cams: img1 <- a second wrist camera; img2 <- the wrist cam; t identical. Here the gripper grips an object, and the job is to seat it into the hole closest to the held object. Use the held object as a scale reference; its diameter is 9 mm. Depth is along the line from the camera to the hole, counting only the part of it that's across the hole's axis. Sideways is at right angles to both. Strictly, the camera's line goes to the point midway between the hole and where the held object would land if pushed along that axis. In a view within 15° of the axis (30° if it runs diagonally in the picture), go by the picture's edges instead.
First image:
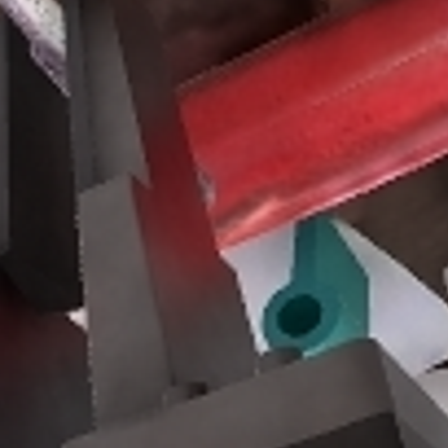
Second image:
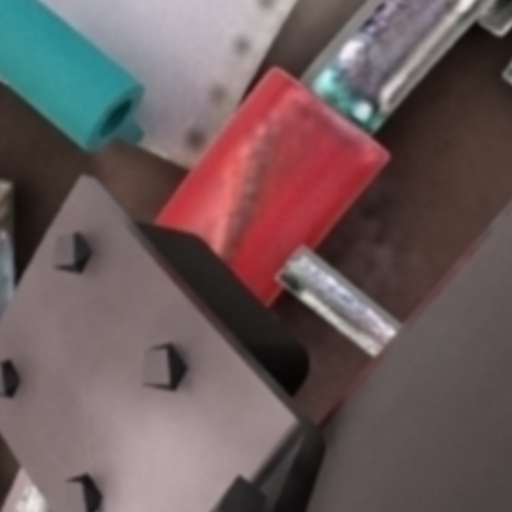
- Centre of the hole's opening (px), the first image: (299, 315)
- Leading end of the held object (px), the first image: (193, 199)
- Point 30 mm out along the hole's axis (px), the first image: (239, 243)
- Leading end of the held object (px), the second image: (288, 260)
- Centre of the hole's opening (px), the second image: (115, 118)
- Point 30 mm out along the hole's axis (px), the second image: (221, 205)
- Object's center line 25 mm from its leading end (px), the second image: (380, 335)
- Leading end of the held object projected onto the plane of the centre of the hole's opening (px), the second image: (113, 116)
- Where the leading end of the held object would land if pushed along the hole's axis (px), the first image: (298, 325)
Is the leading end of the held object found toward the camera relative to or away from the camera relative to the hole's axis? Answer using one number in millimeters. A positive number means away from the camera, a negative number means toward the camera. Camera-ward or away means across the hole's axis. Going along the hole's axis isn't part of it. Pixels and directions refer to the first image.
-1.7
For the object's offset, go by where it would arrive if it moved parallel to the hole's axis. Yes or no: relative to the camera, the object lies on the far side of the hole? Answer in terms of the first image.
No
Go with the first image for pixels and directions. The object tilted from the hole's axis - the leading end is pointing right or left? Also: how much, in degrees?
0°
